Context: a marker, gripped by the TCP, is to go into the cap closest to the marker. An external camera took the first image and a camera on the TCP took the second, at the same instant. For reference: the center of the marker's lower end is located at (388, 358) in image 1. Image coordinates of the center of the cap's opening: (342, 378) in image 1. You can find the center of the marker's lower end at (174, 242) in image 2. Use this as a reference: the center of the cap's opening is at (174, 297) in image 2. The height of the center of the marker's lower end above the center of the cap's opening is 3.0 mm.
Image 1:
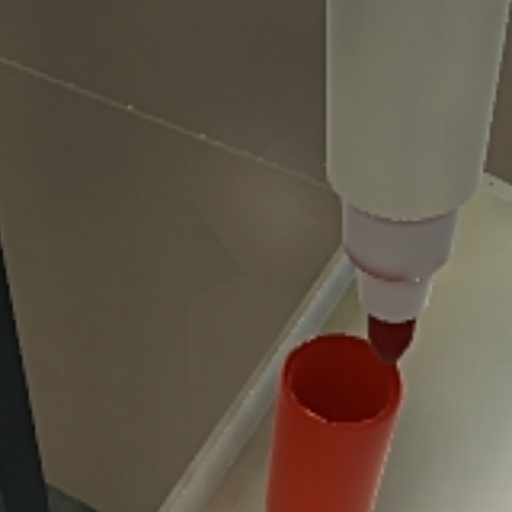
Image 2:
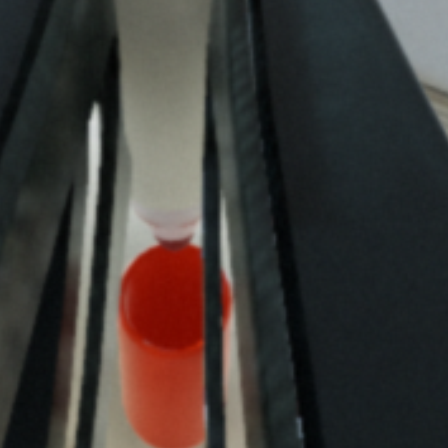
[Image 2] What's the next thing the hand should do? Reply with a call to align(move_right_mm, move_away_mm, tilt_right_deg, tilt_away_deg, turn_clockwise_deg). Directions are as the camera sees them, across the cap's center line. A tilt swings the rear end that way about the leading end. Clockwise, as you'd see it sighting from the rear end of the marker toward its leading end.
align(-0.2, -3.6, 0, 4, 0)
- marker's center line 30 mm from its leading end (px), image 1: (413, 50)
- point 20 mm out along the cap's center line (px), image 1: (369, 204)
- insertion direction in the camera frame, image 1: [-0.02, 0.66, 0.75]
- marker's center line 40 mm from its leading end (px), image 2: (164, 27)
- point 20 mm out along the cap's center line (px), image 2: (171, 188)
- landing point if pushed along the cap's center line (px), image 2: (175, 257)
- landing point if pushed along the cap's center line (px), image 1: (383, 381)
